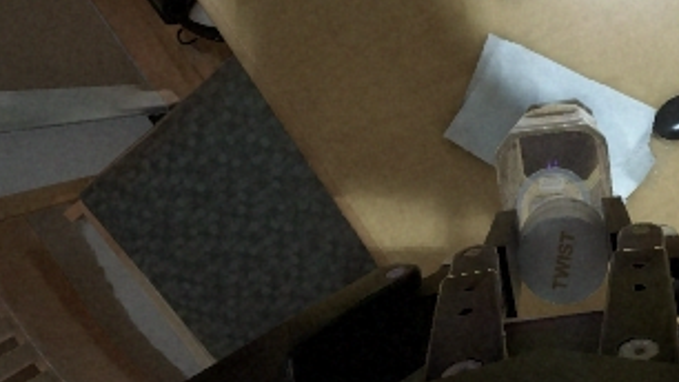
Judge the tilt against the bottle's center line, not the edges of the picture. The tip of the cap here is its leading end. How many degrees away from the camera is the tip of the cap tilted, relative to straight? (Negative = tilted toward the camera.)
4°
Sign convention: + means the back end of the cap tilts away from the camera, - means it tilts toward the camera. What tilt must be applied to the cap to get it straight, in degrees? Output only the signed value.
+4
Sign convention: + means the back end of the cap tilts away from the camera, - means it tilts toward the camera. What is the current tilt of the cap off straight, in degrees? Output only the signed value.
-4
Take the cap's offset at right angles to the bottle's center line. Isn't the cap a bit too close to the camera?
No
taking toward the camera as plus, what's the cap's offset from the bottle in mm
-1.7 mm
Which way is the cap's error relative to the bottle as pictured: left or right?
Right
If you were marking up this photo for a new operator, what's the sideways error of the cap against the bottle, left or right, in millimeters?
Right, 5.1 mm
